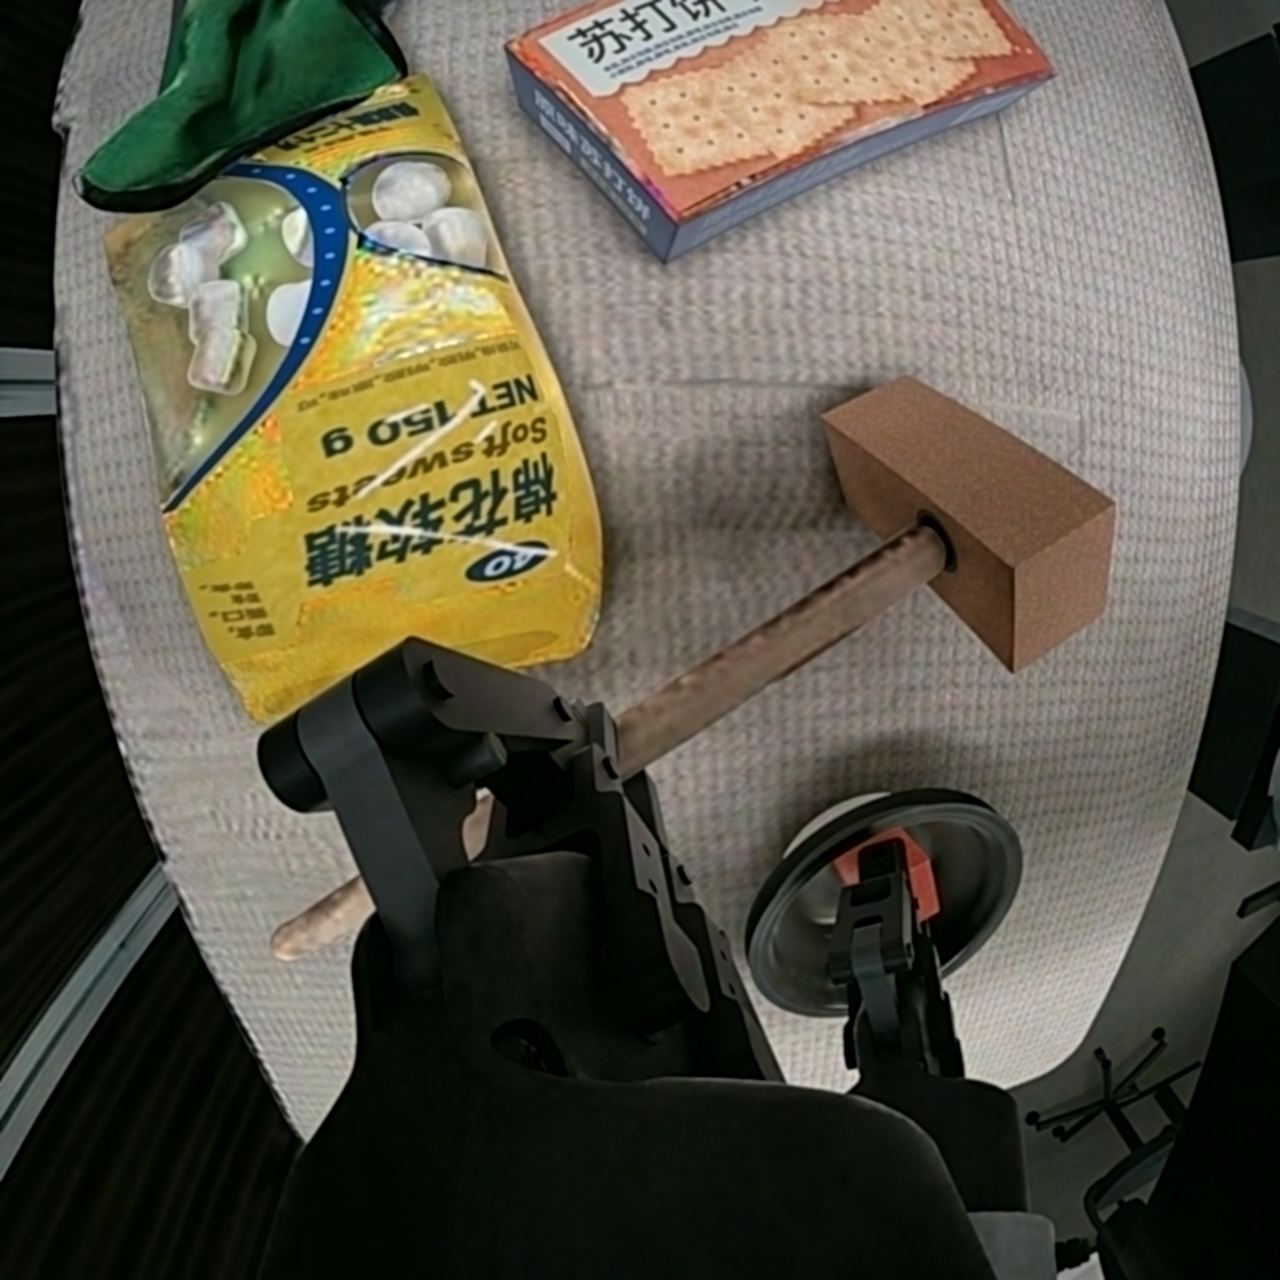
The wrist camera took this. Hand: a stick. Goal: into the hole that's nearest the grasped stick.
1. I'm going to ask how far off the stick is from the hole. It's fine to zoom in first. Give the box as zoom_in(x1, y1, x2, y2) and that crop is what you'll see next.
zoom_in(770, 450, 1060, 740)
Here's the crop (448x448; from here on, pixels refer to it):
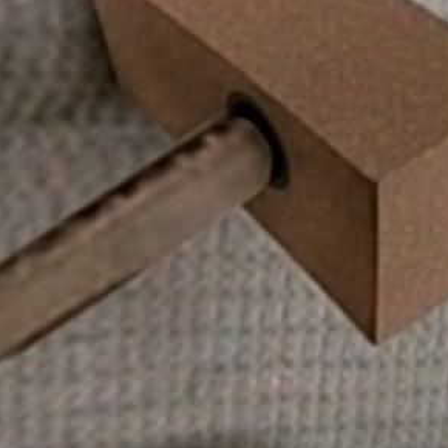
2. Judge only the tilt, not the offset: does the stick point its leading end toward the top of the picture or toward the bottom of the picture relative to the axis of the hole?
Up
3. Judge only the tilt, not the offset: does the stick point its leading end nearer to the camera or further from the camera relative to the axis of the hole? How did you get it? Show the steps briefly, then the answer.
If it were straight, the stick would be seen about 68° from end-on
It's seen about 59° from end-on
Its tail end leans 68 - 59 = 9° nearer to the camera, so its leading end points further from the camera
Answer: Further
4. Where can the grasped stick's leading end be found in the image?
(252, 144)
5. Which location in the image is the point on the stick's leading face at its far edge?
(237, 152)
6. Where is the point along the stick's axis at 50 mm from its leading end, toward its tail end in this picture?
(55, 276)
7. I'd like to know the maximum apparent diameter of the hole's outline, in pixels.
89 px
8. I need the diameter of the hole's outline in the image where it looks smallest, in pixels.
32 px
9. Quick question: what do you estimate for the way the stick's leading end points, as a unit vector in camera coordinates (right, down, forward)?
[0.85, -0.53, 0.08]
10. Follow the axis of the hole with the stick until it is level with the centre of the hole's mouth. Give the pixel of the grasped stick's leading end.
(256, 141)
